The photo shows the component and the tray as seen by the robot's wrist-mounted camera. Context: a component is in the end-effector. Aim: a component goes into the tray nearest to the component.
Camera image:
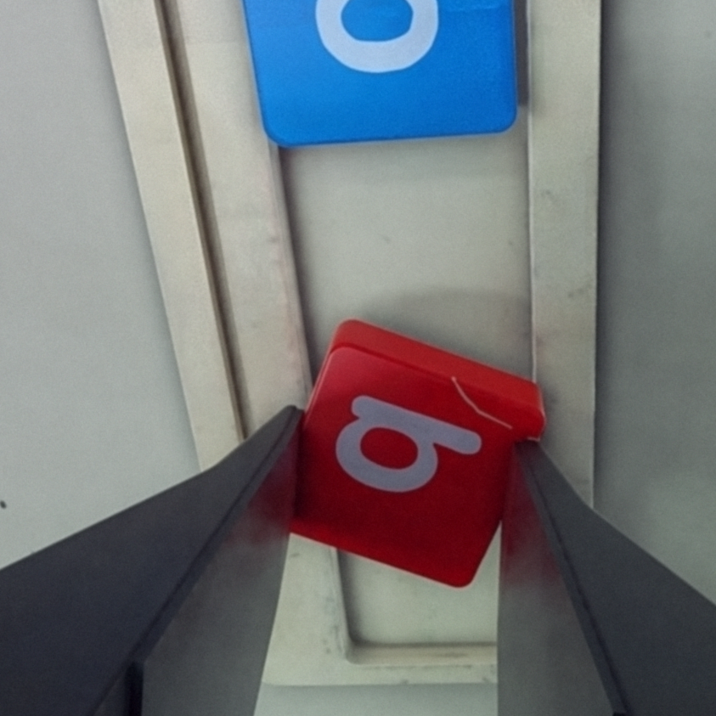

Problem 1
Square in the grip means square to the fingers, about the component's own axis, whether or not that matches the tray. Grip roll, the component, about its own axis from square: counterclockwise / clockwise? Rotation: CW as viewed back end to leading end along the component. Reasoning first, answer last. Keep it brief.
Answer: Across its leading end, its midline runs from x=307, y=406 to x=505, y=474
Square in the fingers, that would run from x=302, y=429 to x=512, y=451
So it's rolled about 15° clockwise
Answer: Clockwise

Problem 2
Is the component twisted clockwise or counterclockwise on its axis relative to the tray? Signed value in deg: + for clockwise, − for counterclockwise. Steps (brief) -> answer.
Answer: Across its leading end, its midline runs from x=307, y=406 to x=505, y=474
Matched to the tray, that would run from x=303, y=444 to x=513, y=436
So it's rolled about 24° clockwise
Answer: 24

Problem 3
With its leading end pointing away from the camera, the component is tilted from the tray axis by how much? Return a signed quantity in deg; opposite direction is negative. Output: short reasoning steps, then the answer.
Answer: If it were straight, the component would be seen about 37° from end-on
It's seen about 29° from end-on
Its back end leans 37 - 29 = 8° towards the camera, so its leading end points away from the camera
Answer: 8

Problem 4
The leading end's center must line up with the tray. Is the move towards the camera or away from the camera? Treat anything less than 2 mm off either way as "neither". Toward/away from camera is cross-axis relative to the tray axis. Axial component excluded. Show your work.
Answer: Leading end at x=407, y=440, tray at x=422, y=426
Gap along the axis ≈ 3.3 mm
Pushed straight in, it lands at x=408, y=427
Its miss has a component of 2.1 px away from the camera
Scale that way ≈ 5.35 px/mm
Offset = 2.1 / 5.35 = 0.4 mm
Answer: neither

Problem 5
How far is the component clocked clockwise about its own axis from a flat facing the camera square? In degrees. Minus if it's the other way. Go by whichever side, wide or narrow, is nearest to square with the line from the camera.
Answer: 15
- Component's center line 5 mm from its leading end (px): x=405, y=457
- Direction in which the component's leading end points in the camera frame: [0.04, -0.37, 0.93]
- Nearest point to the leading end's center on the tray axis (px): x=421, y=439
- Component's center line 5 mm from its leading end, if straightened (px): x=405, y=461
